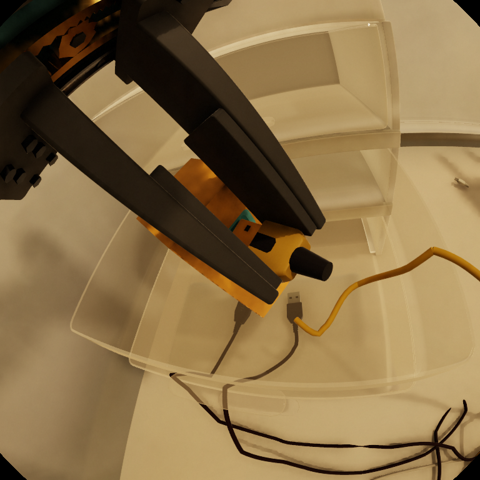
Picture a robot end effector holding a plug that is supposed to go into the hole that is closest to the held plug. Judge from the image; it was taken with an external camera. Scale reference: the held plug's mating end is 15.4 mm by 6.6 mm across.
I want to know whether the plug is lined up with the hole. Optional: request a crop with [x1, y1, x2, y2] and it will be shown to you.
[150, 160, 360, 370]
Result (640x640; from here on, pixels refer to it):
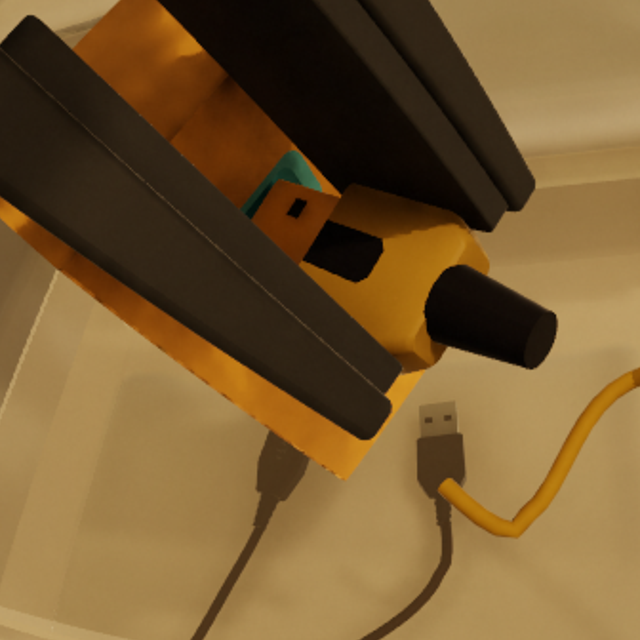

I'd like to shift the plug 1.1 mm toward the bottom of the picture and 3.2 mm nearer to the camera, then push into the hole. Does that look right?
No. That move goes the wrong way. Tilt the plug's rear end 3° toward the bottom of the picture and 9° further from the camera, pivoting on its leading end. Turn it 7° clockwise, as seen from its rear end. Move the plug 1.1 mm toward the bottom of the picture and 3.2 mm further from the camera. Then push it straight in.

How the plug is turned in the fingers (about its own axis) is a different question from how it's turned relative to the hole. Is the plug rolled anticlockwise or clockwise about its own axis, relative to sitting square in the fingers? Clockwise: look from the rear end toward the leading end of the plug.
Anticlockwise

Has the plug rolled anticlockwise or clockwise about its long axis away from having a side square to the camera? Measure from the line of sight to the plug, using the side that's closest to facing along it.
Clockwise

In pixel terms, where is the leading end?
(262,227)

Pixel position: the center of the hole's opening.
(259,235)

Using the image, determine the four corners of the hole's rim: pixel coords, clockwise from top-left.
(286,161), (314,203), (233,307), (197,272)

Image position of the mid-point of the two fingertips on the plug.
(376,276)

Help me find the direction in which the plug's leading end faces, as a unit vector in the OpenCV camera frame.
[-0.60, -0.26, 0.75]

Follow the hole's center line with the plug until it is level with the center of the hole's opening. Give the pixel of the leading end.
(248,220)
